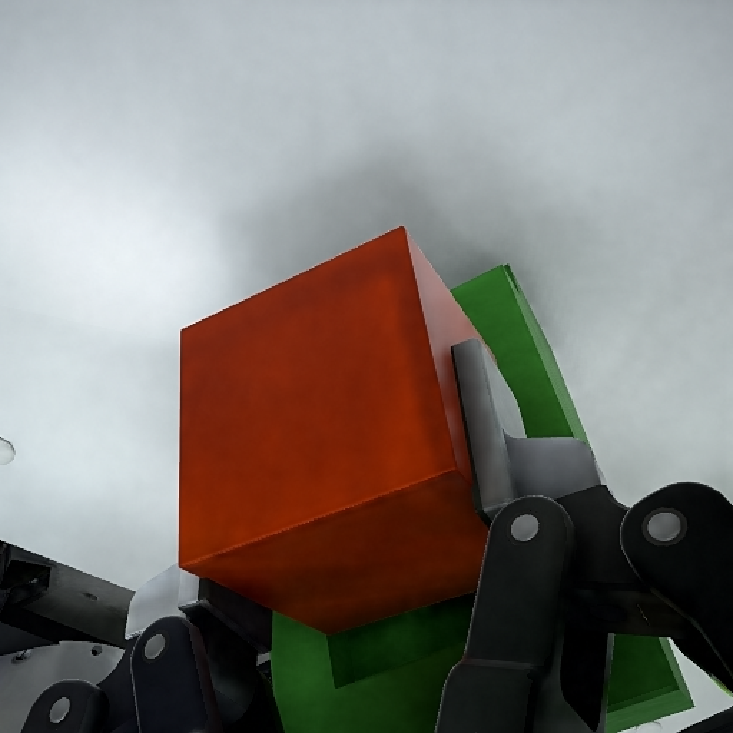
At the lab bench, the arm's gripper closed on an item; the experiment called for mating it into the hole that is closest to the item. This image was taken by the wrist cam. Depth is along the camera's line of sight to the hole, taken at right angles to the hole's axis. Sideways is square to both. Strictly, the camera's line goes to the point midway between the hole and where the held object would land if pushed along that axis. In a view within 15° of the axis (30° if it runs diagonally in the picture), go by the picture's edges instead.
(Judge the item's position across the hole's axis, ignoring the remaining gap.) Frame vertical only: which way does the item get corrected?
Toward the bottom
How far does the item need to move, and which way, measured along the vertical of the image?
6 mm toward the bottom
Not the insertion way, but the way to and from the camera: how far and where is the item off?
4 mm too far from the camera
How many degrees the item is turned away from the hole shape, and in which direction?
4° clockwise
